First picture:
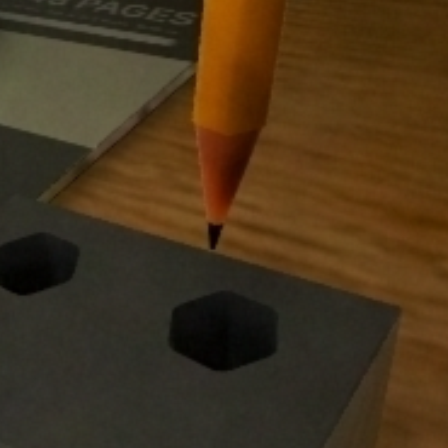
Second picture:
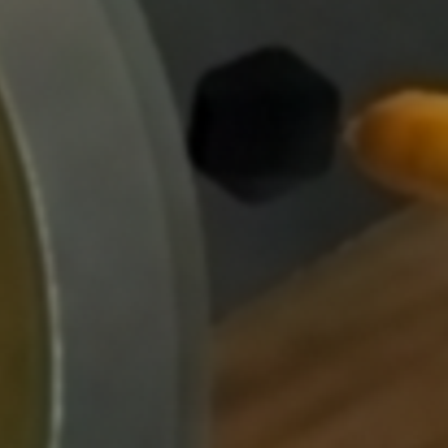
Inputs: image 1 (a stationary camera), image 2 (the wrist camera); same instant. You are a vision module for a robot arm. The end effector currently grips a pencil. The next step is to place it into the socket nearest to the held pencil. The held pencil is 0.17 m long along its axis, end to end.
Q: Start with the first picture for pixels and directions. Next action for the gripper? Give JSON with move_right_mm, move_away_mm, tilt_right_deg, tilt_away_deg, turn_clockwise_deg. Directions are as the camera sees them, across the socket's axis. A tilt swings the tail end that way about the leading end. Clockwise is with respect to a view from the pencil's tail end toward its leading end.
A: {"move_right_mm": 1.2, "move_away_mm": -3.0, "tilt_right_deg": -5, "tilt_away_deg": 1, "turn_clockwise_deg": 0}
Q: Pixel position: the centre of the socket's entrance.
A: [223, 329]
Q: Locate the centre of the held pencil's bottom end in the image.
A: [212, 248]
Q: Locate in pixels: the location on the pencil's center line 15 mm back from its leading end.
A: [227, 131]
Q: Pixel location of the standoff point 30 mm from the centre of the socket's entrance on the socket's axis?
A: [225, 93]
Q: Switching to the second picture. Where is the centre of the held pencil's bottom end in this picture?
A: [342, 129]
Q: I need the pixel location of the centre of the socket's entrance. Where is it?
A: [265, 124]
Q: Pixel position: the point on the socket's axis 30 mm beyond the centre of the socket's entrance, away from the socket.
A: [396, 114]
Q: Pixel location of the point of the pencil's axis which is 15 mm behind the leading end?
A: [396, 138]
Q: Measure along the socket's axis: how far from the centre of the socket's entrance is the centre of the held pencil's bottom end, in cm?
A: 0.94 cm
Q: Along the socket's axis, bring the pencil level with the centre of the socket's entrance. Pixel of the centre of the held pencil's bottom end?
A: [302, 132]
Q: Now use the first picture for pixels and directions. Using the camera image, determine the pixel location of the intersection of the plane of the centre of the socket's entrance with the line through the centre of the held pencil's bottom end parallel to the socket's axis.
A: [212, 311]
